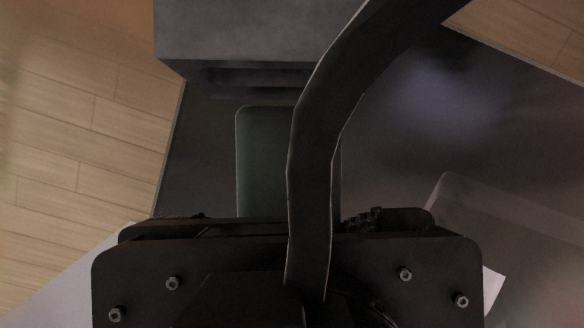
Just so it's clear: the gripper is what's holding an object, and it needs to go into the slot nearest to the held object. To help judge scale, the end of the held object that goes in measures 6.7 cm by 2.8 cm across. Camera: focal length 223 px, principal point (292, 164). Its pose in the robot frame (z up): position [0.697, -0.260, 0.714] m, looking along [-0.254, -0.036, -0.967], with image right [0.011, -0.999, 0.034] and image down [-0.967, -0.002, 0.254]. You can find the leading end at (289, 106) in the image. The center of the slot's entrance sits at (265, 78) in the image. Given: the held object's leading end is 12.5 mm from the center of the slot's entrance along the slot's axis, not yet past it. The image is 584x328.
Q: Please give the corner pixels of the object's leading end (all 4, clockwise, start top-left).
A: (240, 103), (337, 103), (331, 109), (246, 109)

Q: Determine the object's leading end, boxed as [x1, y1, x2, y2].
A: [240, 103, 337, 109]

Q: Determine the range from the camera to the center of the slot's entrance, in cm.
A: 13.7 cm

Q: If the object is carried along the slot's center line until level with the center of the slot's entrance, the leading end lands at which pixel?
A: (289, 86)

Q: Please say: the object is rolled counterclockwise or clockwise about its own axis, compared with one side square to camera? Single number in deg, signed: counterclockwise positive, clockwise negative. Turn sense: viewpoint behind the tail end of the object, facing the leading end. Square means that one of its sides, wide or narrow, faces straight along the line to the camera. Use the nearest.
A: -1

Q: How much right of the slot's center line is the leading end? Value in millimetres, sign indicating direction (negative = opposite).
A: 14.0

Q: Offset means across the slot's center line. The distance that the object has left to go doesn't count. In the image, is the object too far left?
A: No

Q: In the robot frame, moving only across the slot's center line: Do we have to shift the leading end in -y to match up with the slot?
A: no

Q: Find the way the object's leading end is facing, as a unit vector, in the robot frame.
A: [0.98, 0.01, -0.18]

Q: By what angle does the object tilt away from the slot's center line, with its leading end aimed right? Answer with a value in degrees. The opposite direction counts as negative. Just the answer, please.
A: 0

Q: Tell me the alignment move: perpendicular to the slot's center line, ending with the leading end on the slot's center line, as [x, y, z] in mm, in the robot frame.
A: [3.1, 13.6, 15.1]

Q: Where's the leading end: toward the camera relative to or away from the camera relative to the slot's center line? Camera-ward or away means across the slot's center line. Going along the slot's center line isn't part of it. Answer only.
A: away

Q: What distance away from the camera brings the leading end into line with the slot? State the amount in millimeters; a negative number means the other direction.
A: -15.0
